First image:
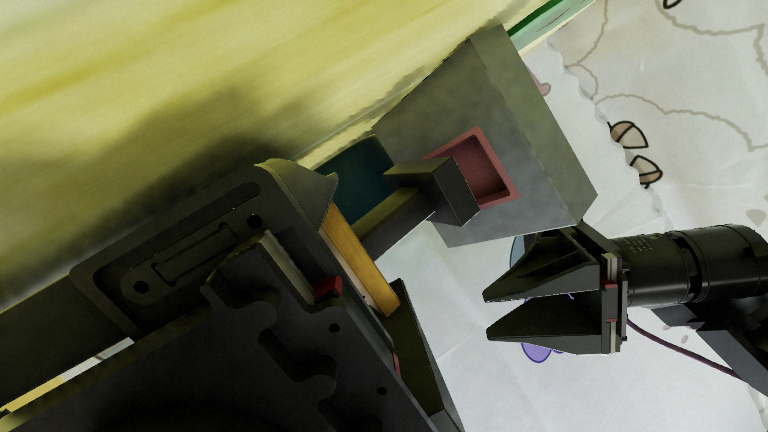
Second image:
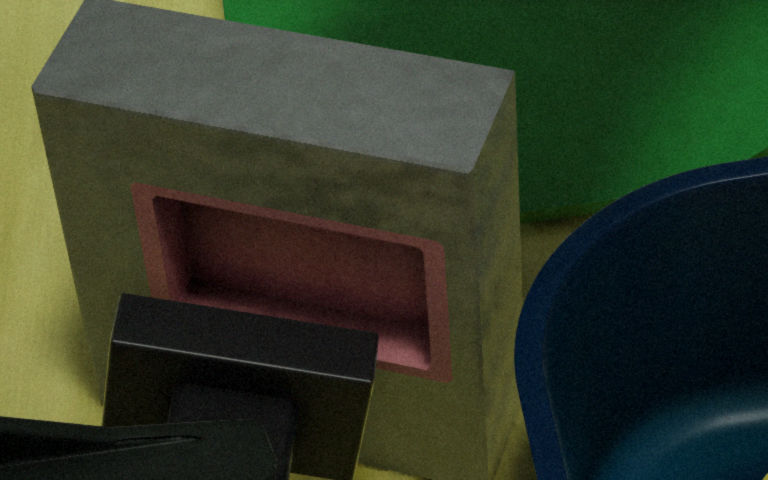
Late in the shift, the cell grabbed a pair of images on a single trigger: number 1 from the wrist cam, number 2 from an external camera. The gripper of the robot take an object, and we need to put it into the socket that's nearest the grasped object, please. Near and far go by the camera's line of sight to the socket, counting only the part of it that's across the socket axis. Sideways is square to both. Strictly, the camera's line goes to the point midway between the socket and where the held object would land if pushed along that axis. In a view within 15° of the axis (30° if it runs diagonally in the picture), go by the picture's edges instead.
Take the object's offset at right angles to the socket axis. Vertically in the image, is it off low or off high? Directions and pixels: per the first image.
High
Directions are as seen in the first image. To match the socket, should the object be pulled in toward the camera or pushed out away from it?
Pushed out
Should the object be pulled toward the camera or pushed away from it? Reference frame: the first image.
pushed
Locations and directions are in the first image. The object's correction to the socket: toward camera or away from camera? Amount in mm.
Away from camera, 6.1 mm.
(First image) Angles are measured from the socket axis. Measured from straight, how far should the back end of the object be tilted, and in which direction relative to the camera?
14°, toward the camera
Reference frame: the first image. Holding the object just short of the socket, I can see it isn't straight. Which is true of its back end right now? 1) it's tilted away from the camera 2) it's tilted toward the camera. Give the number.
1
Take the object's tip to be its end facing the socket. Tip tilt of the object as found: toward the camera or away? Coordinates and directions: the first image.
As found, the tip is tilted 14° toward the camera.
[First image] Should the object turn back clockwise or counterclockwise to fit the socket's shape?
counterclockwise
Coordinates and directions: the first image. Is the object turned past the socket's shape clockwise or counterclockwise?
clockwise
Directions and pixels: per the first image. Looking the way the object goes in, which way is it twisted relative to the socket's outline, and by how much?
Clockwise, 11°
